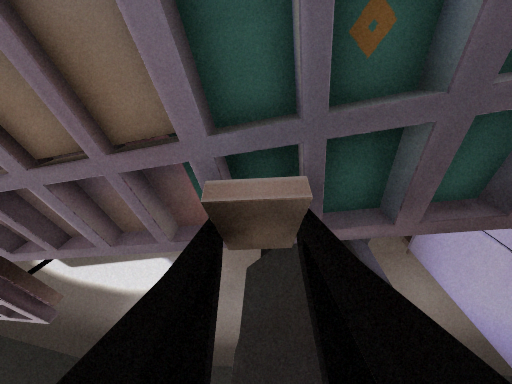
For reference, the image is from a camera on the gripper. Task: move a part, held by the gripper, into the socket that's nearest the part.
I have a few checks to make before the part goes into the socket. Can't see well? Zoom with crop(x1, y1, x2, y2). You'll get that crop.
crop(140, 80, 330, 270)
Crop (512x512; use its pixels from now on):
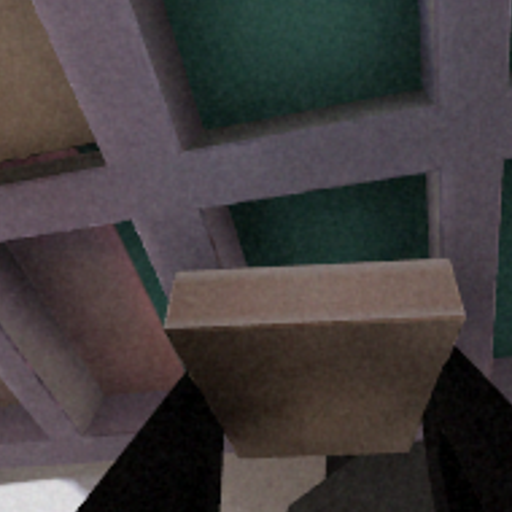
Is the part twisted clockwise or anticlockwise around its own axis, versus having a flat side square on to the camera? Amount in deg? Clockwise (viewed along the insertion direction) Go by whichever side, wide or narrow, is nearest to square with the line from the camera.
Anticlockwise, 1°
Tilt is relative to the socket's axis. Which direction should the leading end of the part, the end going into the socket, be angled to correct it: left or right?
right
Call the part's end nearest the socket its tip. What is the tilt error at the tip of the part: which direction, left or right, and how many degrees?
Left, 5°
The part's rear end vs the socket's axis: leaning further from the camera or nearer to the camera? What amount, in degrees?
Further, 18°
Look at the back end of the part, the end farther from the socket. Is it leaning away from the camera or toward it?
Away
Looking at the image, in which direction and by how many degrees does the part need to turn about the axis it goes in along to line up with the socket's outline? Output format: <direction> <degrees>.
counterclockwise 8
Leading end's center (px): (318, 357)
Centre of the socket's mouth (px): (340, 322)
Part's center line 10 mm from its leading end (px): (320, 409)
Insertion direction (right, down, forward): [0.06, -0.58, 0.82]
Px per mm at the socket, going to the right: 4.9
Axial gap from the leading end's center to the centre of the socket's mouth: 11 mm
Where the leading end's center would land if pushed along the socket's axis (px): (320, 321)
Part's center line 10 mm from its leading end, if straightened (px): (315, 398)
